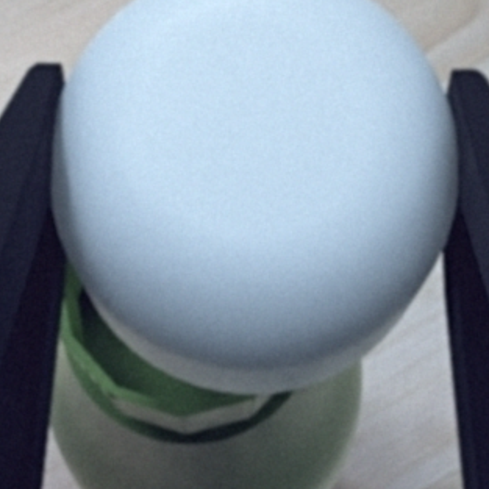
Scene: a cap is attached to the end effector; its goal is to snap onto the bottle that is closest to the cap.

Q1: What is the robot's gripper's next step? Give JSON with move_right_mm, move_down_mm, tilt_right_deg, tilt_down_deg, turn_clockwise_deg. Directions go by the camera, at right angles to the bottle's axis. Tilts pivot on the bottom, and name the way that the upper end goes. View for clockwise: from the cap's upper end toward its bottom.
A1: {"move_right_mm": -8.3, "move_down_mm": 2.7, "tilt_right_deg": 0, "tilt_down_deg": 0, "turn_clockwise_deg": 0}
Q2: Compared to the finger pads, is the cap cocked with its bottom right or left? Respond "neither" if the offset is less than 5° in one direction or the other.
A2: neither
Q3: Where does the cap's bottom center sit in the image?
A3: (251, 203)
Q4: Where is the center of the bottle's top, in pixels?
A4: (186, 271)
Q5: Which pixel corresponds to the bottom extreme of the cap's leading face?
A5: (252, 394)
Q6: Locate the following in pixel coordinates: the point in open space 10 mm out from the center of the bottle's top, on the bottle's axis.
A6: (184, 256)
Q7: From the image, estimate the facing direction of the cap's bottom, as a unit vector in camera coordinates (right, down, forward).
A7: [-0.01, 0.42, 0.91]
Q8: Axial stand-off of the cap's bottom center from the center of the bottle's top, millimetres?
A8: Unclear from nearly end-on: probably 22 to 41 mm. A side view would help.
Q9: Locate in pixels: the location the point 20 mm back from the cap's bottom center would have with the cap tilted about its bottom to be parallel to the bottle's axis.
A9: (255, 156)
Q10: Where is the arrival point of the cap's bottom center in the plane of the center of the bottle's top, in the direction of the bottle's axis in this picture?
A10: (247, 251)
